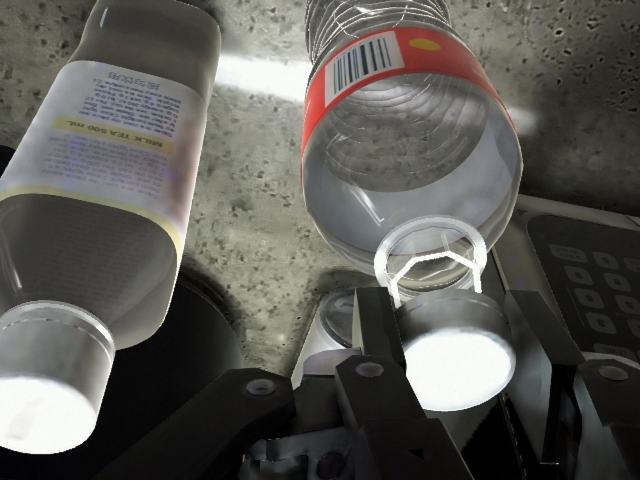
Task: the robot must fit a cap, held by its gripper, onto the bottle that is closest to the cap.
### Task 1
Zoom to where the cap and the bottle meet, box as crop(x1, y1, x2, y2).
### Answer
crop(330, 170, 580, 420)
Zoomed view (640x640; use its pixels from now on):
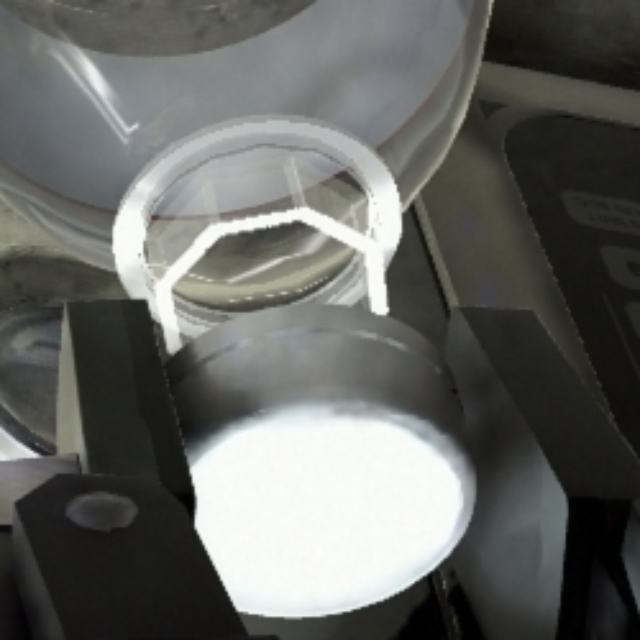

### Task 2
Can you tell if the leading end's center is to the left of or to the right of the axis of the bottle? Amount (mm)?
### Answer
0.6 mm left

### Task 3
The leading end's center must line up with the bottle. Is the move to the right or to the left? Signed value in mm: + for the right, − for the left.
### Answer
+0.6

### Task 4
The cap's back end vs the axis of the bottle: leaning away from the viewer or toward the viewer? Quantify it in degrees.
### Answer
0.6 degrees toward

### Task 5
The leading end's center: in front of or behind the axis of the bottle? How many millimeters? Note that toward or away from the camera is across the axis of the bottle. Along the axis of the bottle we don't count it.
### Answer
2.2 mm in front

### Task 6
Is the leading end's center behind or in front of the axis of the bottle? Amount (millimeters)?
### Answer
2.2 mm in front

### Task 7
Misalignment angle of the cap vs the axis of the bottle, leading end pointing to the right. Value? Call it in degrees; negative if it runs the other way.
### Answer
+1.3
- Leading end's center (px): (294, 420)
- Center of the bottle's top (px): (273, 300)
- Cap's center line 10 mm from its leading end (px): (311, 505)
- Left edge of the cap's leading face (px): (136, 451)
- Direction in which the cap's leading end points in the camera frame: [-0.01, -0.61, 0.79]
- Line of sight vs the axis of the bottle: 43.1 degrees
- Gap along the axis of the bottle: 17.8 mm
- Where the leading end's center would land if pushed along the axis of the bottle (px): (263, 286)
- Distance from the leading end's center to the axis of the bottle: 2.3 mm
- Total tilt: 1.4 degrees
